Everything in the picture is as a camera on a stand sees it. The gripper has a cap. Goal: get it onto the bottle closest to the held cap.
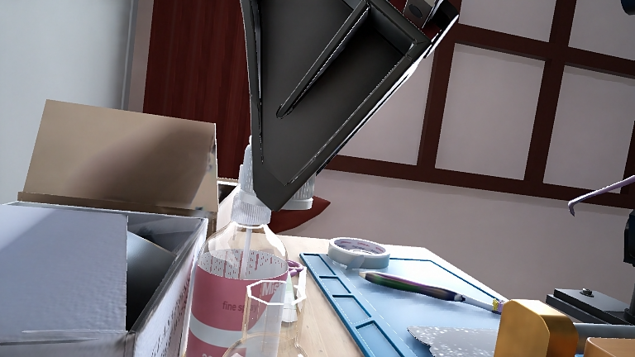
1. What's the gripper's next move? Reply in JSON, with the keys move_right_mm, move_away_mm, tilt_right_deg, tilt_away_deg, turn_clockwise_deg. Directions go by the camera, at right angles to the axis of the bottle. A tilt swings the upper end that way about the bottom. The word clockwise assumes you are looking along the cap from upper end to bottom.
{"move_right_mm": 5.3, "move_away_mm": -3.5, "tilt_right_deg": 0, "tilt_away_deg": 0, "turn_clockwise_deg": 0}
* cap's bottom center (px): (275, 202)
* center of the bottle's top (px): (276, 291)
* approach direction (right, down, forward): [-0.14, 0.99, 0.07]
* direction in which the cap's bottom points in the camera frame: [-0.14, 0.99, 0.07]
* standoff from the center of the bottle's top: 38.6 mm
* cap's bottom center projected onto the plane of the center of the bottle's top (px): (264, 287)
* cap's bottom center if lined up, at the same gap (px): (287, 205)
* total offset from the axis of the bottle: 6.3 mm
